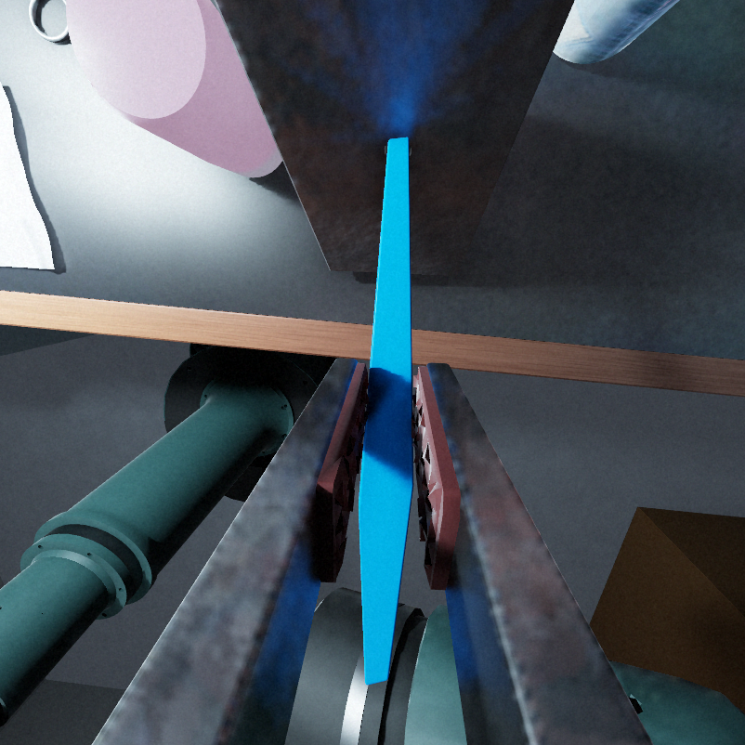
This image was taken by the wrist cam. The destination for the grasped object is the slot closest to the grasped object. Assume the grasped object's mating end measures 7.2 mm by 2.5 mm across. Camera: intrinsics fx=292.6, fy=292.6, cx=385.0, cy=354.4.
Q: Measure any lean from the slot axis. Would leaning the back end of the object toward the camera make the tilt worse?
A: No

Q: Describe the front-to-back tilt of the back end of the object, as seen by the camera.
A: Leaning away from the camera

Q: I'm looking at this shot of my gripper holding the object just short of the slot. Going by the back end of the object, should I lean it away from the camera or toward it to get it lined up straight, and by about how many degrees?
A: Toward the camera, 5°

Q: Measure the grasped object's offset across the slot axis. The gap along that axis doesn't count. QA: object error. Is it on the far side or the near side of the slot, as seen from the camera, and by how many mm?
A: Near side, 5.0 mm

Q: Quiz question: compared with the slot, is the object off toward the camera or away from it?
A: Toward it
